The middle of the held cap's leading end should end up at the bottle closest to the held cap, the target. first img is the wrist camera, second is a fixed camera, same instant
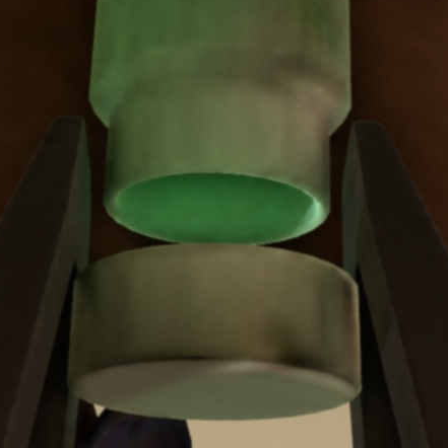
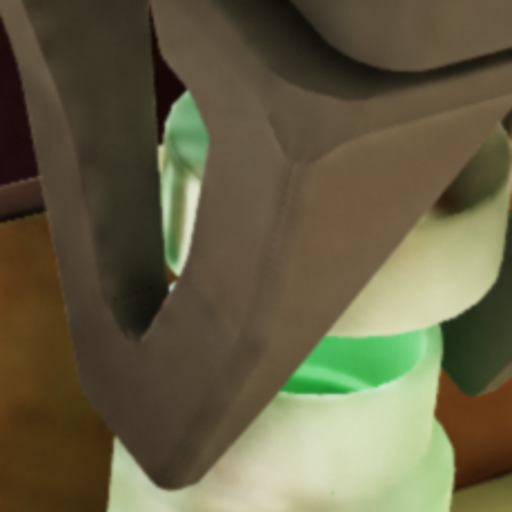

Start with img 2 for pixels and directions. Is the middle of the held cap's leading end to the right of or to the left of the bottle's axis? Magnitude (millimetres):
Right, 1.7 mm
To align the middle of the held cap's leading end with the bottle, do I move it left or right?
Left
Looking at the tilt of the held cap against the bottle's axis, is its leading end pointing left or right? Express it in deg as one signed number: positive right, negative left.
+1
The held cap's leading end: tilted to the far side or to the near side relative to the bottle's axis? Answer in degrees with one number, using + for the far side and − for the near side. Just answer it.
0
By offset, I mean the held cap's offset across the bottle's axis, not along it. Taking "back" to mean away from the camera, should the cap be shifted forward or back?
back
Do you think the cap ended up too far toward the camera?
Yes
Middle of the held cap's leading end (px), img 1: (215,286)
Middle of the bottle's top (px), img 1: (216,211)
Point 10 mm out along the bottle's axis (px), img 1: (213,300)
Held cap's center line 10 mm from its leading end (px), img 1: (214,383)
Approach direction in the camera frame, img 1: [0.03, -0.89, 0.46]
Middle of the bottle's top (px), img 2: (300,322)
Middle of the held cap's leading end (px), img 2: (329,247)
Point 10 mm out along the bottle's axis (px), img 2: (312,224)
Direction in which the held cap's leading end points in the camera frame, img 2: [-0.13, 0.86, 0.49]
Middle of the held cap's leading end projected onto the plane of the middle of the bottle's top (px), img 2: (318,339)
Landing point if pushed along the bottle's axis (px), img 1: (218,202)
